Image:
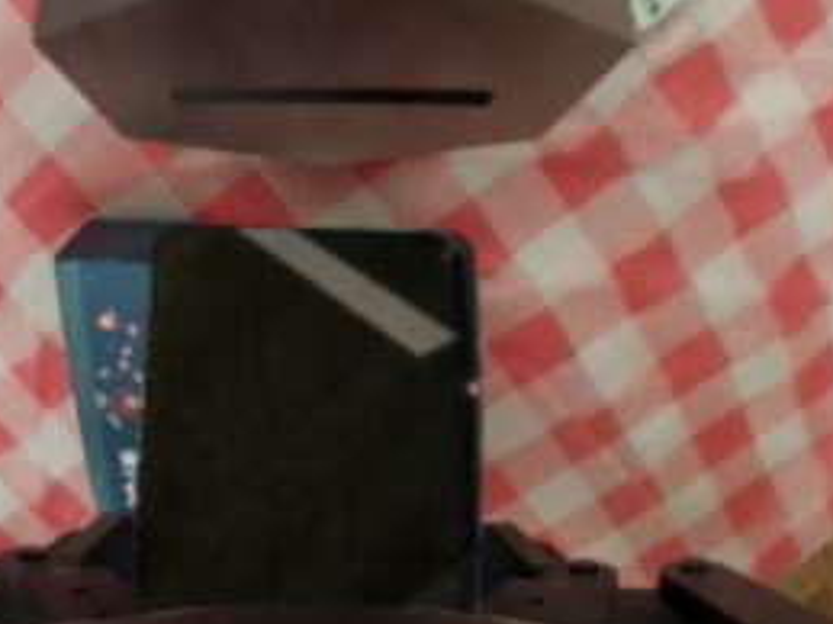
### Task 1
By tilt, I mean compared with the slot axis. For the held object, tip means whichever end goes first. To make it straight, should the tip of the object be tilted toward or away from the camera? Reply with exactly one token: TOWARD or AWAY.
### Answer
TOWARD
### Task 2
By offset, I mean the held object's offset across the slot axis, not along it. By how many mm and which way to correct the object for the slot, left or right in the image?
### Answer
5.0 mm right
